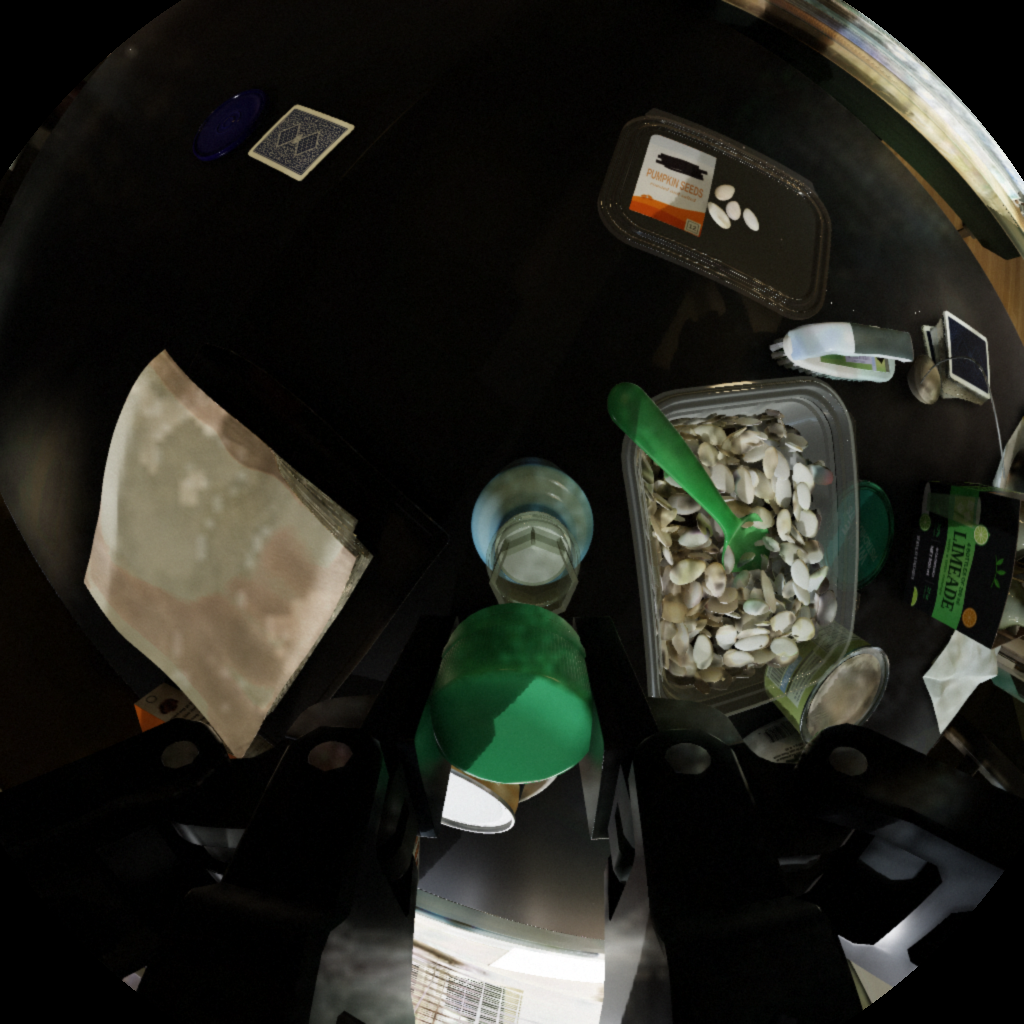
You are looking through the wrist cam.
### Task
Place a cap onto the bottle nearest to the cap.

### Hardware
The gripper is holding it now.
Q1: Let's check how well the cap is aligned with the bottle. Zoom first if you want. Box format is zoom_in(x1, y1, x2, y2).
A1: zoom_in(400, 530, 670, 800)
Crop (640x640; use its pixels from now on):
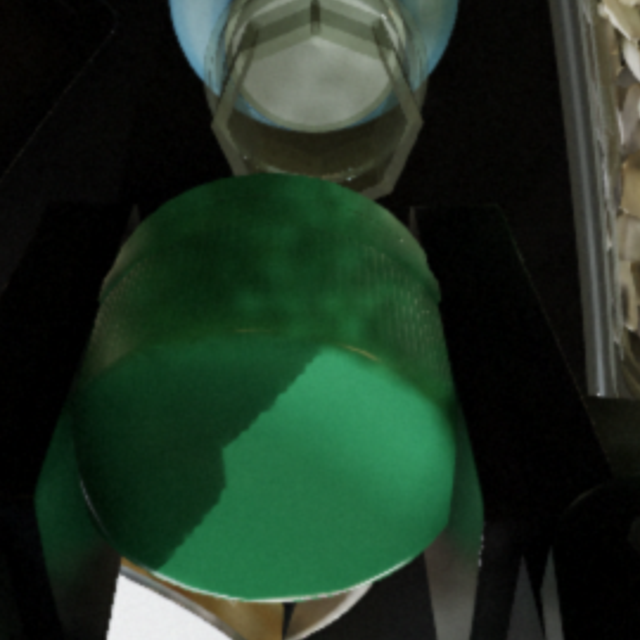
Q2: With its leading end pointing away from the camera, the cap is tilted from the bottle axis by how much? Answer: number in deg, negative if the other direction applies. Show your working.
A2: If it were straight, the cap would be seen about 30° from end-on
It's seen about 36° from end-on
Its tail end leans 36 - 30 = 6° farther from the camera, so its leading end points closer to the camera
Answer: -6
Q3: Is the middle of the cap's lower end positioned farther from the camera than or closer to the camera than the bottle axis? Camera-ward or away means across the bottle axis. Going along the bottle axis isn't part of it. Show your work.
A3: Leading end at (272, 316), bottle at (317, 124)
Gap along the axis ≈ 26.7 mm
Pushed straight on, it lands at (281, 183)
Its miss has a component of 59.9 px farther from the camera
Scale that way ≈ 9.38 px/mm
Offset = 59.9 / 9.38 = 6.4 mm
Answer: farther
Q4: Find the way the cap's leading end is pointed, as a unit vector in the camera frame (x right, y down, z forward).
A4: [0.03, -0.26, 0.97]
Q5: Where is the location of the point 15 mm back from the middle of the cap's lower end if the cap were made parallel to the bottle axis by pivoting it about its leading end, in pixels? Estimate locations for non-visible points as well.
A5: (263, 433)
